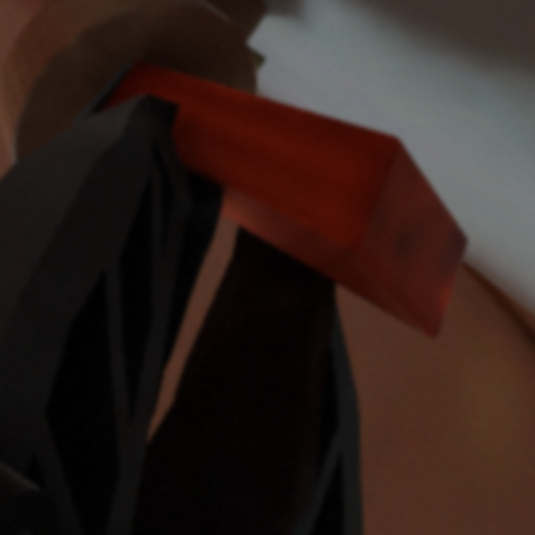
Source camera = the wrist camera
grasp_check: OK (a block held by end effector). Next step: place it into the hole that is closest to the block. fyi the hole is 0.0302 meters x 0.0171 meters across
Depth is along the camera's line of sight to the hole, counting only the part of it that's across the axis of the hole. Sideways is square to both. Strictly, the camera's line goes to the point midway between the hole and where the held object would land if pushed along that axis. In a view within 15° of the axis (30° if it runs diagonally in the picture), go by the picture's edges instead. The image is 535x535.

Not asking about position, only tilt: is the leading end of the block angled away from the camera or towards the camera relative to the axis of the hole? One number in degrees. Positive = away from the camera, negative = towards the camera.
10

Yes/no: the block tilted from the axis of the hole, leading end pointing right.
no

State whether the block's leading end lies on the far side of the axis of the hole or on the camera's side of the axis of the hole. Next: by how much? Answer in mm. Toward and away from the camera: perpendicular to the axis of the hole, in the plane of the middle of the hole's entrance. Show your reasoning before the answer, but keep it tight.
Leading end at (152,123), hole at (146,124)
Gap along the axis ≈ 3.6 mm
Pushed straight in, it lands at (145,113)
Its miss has a component of 8.8 px towards the camera
Scale that way ≈ 3.14 px/mm
Offset = 8.8 / 3.14 = 2.8 mm
Answer: 2.8 mm to the camera's side

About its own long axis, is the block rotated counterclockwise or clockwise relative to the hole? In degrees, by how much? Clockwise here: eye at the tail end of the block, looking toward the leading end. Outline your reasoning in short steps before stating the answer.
Across its leading end, its midline runs from (132,152) to (170,95)
Matched to the hole, that would run from (135,154) to (167,93)
So it's rolled about 8° clockwise
Answer: 8 degrees clockwise

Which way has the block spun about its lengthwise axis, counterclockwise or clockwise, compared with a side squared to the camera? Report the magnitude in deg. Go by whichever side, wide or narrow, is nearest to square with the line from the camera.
17 degrees clockwise

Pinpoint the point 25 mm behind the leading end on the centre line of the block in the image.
(233,159)

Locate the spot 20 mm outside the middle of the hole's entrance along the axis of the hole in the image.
(187,185)
